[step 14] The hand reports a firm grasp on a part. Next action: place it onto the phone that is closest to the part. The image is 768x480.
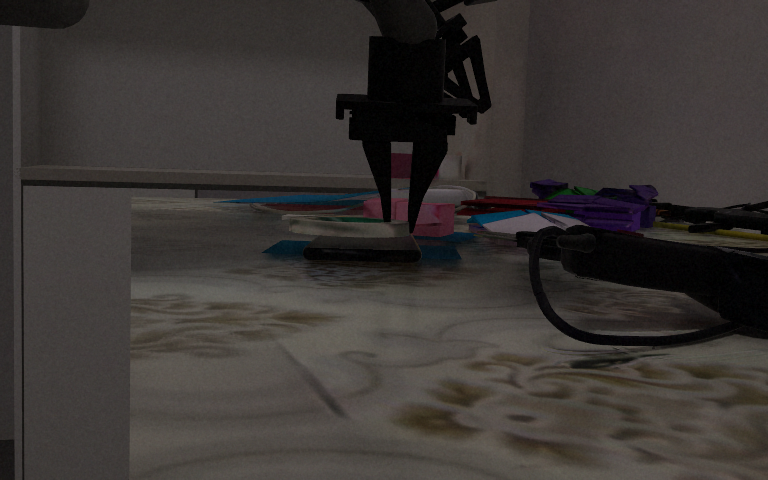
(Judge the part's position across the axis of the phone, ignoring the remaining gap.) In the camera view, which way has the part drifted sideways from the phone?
To the left
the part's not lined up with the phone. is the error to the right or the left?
to the left
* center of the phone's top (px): (364, 238)
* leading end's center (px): (349, 232)
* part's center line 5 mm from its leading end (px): (349, 225)
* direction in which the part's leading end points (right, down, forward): [-0.04, 1.00, 0.08]
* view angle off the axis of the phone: 84.8°
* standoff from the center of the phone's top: 6.2 mm
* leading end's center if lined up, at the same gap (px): (364, 230)
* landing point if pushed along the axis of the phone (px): (349, 240)
